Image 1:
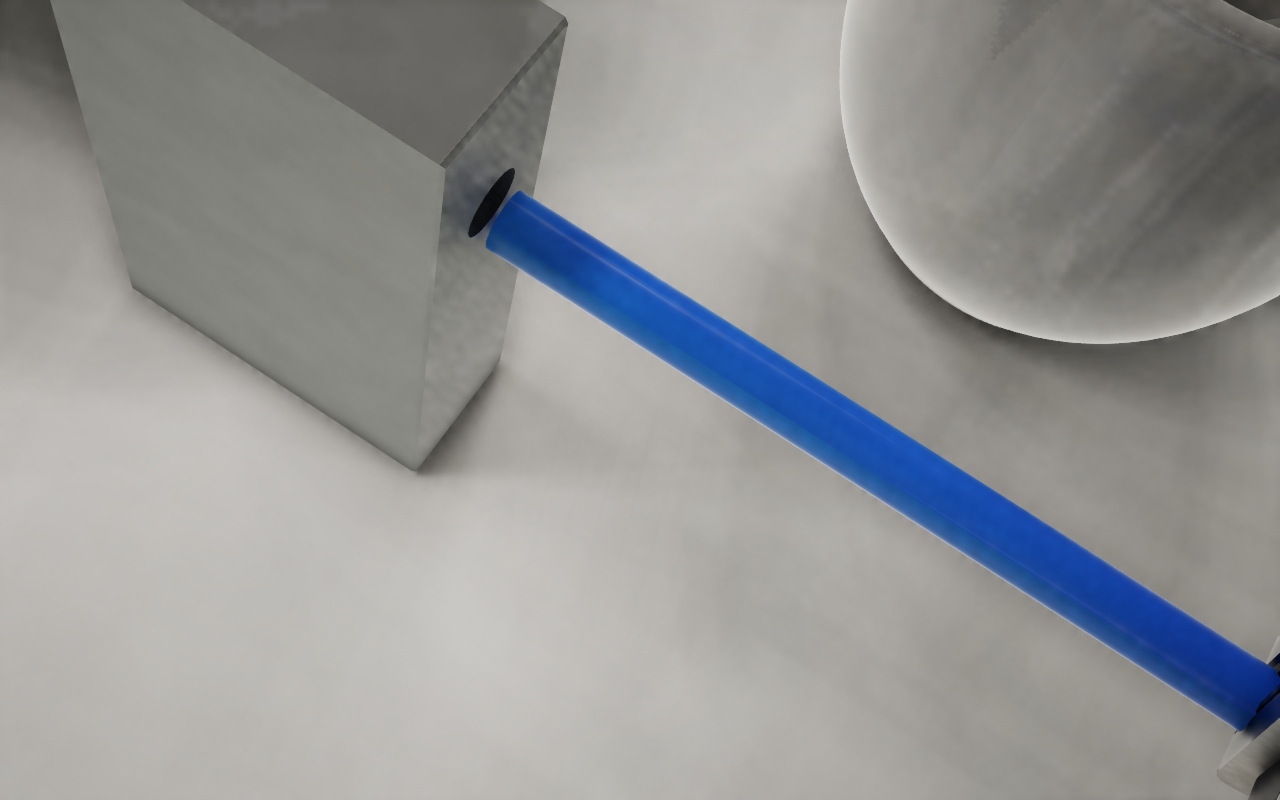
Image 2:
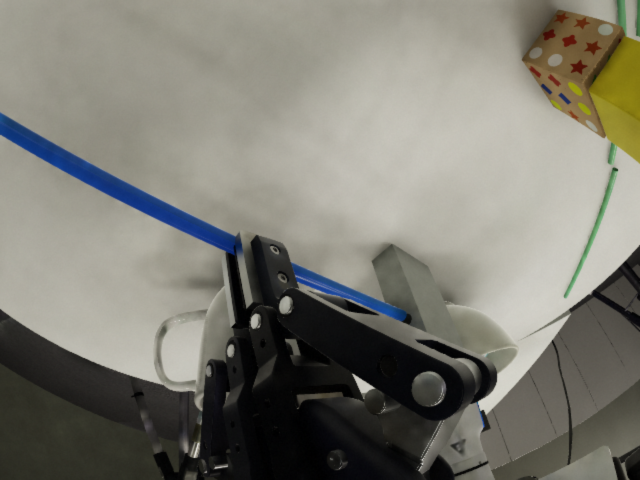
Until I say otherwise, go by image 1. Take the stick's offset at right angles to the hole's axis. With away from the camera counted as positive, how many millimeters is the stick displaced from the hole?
3.8 mm

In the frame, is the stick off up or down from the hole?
down
